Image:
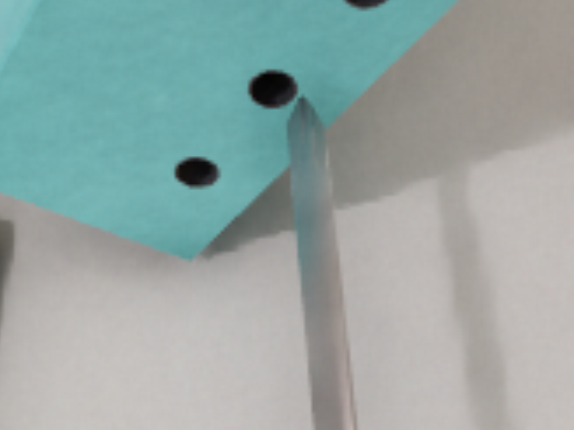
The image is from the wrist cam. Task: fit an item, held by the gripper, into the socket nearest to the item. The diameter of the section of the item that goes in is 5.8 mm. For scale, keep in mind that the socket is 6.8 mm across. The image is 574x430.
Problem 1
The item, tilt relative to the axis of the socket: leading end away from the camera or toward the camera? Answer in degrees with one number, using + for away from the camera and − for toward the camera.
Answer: +1
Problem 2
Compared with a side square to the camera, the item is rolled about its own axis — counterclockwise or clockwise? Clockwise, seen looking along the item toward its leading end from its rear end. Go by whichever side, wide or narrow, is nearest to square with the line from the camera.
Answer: counterclockwise
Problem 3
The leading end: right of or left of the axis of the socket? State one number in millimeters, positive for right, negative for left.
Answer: +4
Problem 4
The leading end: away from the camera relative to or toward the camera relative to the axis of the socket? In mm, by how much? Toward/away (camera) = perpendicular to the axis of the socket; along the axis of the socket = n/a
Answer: 0 mm
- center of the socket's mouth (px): [272, 89]
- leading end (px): [302, 99]
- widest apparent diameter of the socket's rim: 45 px
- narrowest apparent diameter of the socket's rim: 34 px
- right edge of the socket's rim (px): [295, 87]
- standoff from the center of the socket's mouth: 2 mm
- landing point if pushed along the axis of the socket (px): [301, 86]
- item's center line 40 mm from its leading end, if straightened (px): [324, 331]
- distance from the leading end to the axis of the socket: 4 mm
